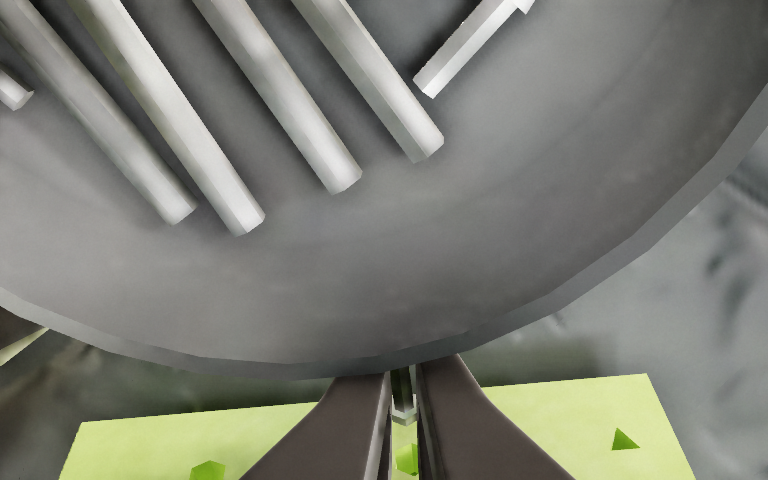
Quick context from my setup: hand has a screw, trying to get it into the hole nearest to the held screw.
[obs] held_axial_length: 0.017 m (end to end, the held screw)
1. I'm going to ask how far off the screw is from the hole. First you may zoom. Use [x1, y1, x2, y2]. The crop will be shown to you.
[340, 330, 490, 480]
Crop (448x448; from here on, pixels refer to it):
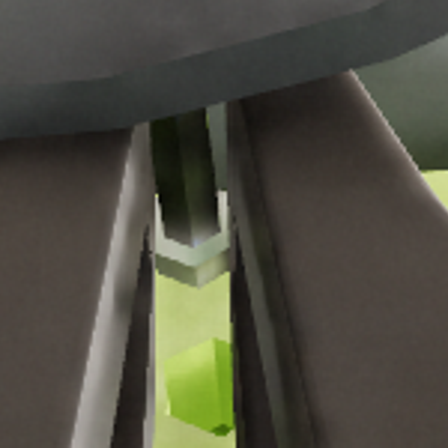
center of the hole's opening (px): (217, 386)
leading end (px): (196, 252)
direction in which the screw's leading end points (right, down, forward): [0.11, 0.79, 0.60]
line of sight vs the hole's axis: 33°
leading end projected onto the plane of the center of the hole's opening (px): (206, 346)
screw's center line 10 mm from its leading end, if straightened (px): (184, 147)
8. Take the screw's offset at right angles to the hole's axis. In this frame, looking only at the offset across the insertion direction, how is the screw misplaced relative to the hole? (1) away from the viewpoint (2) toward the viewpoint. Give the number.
1
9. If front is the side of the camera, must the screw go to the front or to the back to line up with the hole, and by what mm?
To the front, 3 mm.
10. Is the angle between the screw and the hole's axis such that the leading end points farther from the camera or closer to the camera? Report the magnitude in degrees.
1° closer
